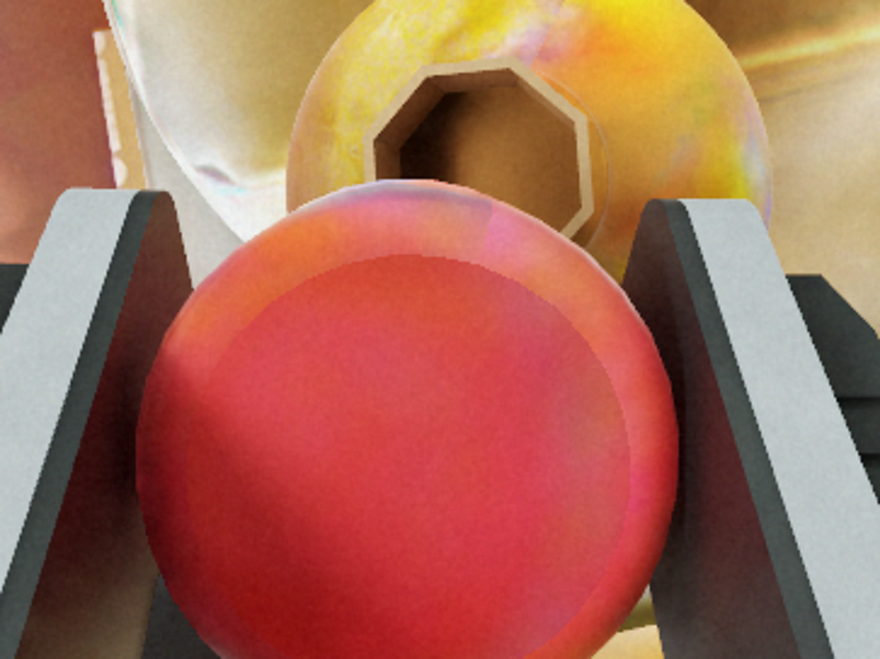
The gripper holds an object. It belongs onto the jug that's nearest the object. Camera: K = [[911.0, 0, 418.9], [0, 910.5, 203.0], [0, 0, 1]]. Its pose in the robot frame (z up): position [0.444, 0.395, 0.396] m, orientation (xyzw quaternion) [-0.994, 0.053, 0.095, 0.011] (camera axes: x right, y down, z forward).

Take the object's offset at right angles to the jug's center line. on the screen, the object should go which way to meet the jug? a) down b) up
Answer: b
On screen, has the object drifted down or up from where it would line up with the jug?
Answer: Down
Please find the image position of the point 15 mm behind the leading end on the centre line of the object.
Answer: (408, 440)
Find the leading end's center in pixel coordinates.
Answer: (406, 385)
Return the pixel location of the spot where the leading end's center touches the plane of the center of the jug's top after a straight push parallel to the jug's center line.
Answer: (463, 333)
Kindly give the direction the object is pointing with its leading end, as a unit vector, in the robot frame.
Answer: [-0.21, 0.09, -0.97]
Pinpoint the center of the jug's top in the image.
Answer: (475, 173)
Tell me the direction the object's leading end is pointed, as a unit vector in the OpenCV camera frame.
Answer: [-0.03, -0.06, 1.00]
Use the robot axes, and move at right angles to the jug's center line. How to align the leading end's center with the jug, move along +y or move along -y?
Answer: +y
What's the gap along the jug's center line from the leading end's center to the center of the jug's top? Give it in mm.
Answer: Can't tell exactly when looking along the axis: about 25 to 37 mm. A look from the side would help.
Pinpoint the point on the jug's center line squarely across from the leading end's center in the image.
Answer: (423, 156)
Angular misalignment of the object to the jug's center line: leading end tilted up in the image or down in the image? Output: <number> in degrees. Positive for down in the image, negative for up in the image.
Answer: -4
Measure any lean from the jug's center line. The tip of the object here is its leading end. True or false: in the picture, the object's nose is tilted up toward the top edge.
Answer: True
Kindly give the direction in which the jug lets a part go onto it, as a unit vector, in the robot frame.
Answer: [0.00, 0.00, -1.00]
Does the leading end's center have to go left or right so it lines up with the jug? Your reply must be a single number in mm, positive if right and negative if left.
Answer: +1.5
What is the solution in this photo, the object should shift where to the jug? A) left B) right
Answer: B
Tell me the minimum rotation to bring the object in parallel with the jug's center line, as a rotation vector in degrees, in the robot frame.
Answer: [-5, -12, 0]
